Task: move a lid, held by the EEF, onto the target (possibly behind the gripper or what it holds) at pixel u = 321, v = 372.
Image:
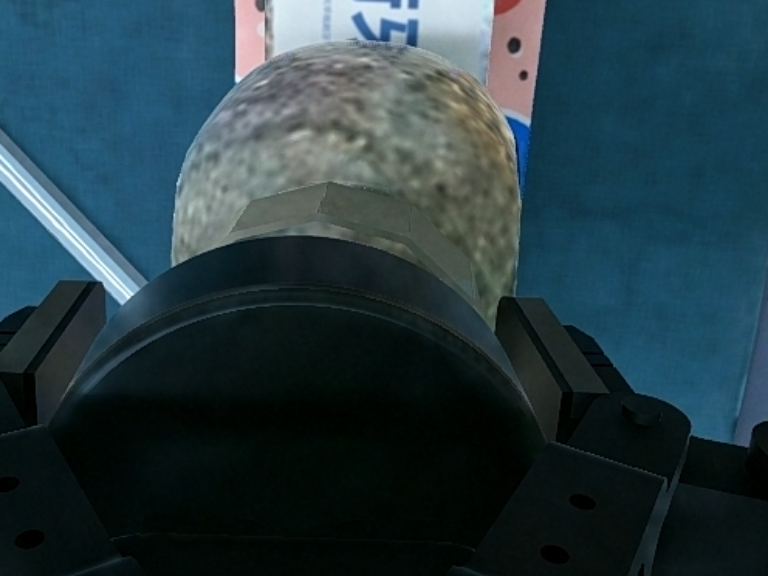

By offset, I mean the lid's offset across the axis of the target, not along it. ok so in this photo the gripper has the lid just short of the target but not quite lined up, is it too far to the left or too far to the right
too far to the left

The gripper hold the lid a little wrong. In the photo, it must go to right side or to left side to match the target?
Right side

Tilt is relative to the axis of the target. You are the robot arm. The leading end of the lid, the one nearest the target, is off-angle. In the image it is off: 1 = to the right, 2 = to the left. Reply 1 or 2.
2

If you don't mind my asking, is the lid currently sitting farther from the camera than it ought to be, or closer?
closer

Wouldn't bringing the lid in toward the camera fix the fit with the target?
No

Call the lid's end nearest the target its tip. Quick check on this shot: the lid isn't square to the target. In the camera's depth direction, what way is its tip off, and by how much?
Away from the camera, 4.0°

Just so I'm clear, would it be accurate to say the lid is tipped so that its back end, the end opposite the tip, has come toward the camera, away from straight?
Yes
